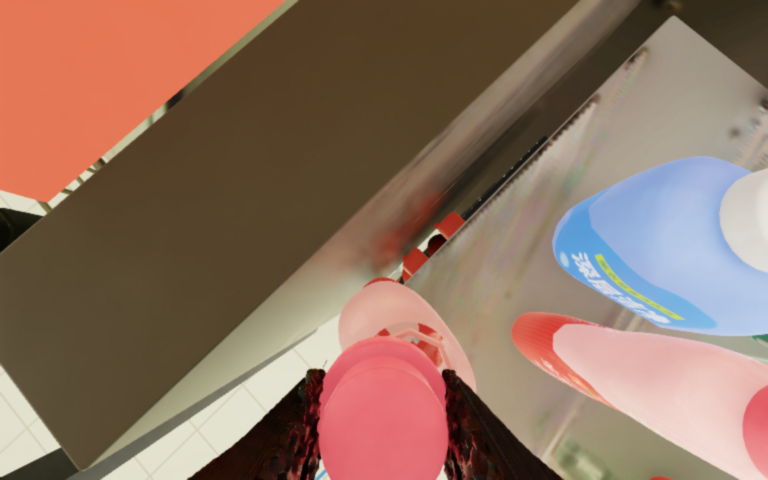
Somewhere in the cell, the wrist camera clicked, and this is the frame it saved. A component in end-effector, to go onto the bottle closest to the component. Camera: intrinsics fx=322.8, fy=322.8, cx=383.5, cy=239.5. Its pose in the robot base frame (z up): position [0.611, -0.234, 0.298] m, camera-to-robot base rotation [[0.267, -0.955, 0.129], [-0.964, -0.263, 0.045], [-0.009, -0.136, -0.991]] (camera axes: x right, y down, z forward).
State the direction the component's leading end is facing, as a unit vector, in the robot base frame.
[-0.06, 0.00, -1.00]

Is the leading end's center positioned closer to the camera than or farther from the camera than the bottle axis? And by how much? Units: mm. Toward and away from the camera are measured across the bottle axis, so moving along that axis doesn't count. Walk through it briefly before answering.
Leading end at (383, 400), bottle at (410, 378)
Gap along the axis ≈ 11.9 mm
Pushed straight on, it lands at (383, 387)
Its miss has a component of 6.6 px farther from the camera
Scale that way ≈ 3.18 px/mm
Offset = 6.6 / 3.18 = 2.1 mm
Answer: Farther, 2.1 mm

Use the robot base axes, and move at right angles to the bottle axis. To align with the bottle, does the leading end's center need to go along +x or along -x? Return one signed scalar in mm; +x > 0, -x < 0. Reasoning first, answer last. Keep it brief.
Move right ≈ 9.0 mm, along [0.36, -0.93, 0.00]
Move farther from the camera ≈ -2.1 mm, along [-0.93, -0.36, 0.00]
x: 9.0 × 0.36 + -2.1 × -0.93 = 5.2 mm
Answer: 5.2

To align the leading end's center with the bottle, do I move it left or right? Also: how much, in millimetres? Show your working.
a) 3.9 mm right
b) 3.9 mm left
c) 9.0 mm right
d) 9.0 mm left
Leading end at (383, 400), bottle at (410, 378)
Gap along the axis ≈ 11.9 mm
Pushed straight on, it lands at (383, 387)
Its miss has a component of 27.2 px left
Scale that way ≈ 3.03 px/mm
Offset = 27.2 / 3.03 = 9.0 mm
Answer: c

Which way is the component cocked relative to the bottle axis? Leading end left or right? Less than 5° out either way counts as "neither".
neither

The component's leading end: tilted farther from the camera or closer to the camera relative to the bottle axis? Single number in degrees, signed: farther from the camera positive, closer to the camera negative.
3

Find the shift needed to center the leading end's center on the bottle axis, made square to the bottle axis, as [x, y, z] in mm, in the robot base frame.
[5.2, -7.6, 0.0]
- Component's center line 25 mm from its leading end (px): (383, 433)
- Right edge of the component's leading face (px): (444, 393)
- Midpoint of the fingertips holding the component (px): (383, 388)
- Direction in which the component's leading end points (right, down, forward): [-0.01, 0.20, 0.98]
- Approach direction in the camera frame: [0.01, 0.14, 0.99]
